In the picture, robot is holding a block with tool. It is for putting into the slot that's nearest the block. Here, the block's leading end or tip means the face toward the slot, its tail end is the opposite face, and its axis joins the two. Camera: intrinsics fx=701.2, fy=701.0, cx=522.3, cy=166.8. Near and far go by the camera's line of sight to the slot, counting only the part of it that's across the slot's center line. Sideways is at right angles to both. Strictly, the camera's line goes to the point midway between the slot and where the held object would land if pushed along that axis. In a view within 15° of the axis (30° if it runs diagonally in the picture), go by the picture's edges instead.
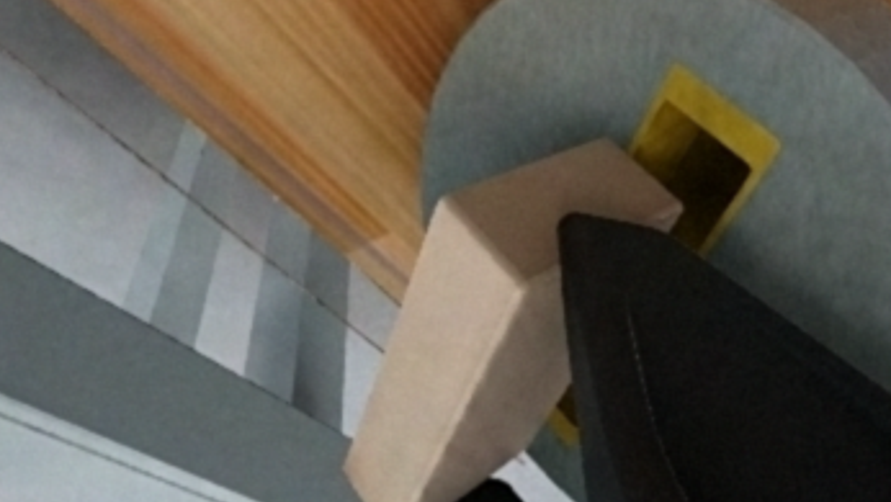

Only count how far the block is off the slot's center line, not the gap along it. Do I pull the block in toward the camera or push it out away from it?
Pull it in toward the camera, 5.4 mm.

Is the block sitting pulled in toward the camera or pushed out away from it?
Pushed out away from the camera, 5.4 mm.
